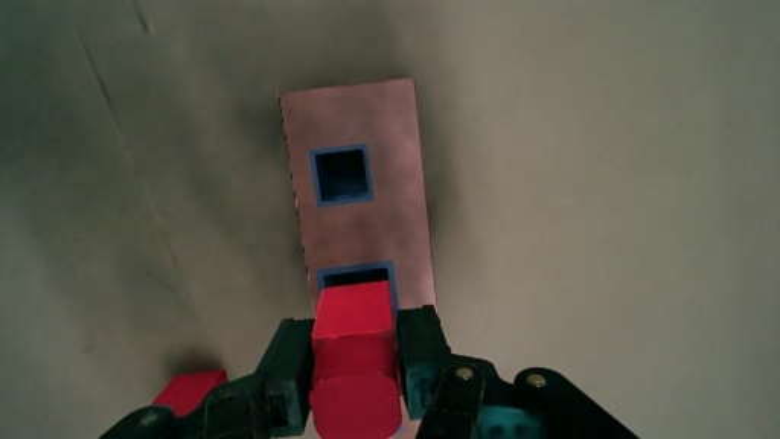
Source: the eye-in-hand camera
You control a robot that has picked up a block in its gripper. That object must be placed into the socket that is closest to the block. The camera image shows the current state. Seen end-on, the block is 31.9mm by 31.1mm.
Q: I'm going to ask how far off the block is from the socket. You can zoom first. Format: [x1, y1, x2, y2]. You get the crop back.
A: [250, 190, 480, 420]
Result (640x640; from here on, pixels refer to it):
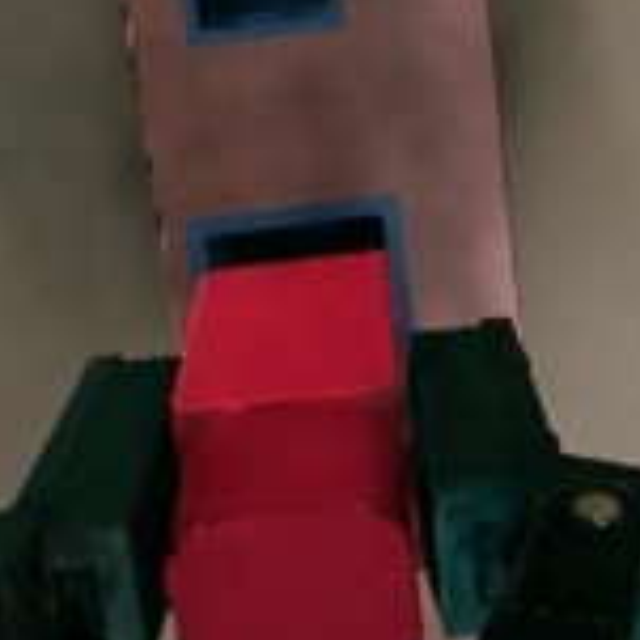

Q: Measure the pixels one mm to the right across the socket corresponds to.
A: 5.5

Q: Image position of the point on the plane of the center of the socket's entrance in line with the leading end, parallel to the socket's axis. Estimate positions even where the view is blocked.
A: [309, 312]

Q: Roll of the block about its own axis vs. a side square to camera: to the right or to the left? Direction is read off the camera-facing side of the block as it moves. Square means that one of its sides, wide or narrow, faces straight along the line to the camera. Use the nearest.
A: Left

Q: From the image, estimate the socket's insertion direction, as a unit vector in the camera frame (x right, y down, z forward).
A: [-0.04, -0.18, 0.98]

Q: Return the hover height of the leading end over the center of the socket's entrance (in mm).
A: 13.1

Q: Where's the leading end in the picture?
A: [306, 343]

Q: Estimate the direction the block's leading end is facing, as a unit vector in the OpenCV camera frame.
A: [-0.05, -0.31, 0.95]

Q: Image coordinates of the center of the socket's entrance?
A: [305, 310]

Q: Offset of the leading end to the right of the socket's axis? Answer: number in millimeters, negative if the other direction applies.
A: +0.8

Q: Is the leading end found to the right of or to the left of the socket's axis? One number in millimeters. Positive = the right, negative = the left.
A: +0.8

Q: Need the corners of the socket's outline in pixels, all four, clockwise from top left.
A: [204, 236], [382, 214], [402, 382], [230, 404]

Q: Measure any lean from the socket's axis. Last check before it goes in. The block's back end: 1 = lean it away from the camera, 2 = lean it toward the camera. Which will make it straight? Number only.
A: 2

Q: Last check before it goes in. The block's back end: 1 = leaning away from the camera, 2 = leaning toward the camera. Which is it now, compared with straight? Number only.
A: 1

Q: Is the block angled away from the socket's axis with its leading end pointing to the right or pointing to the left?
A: Left

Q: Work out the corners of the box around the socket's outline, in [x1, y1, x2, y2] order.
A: [204, 214, 402, 404]

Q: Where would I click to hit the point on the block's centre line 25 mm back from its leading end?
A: [303, 434]

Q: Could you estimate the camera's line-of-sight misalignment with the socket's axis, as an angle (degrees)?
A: 23

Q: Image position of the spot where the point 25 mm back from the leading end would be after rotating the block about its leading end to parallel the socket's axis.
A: [300, 414]

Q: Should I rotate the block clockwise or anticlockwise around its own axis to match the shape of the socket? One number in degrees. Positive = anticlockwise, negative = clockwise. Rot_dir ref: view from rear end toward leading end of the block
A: 0
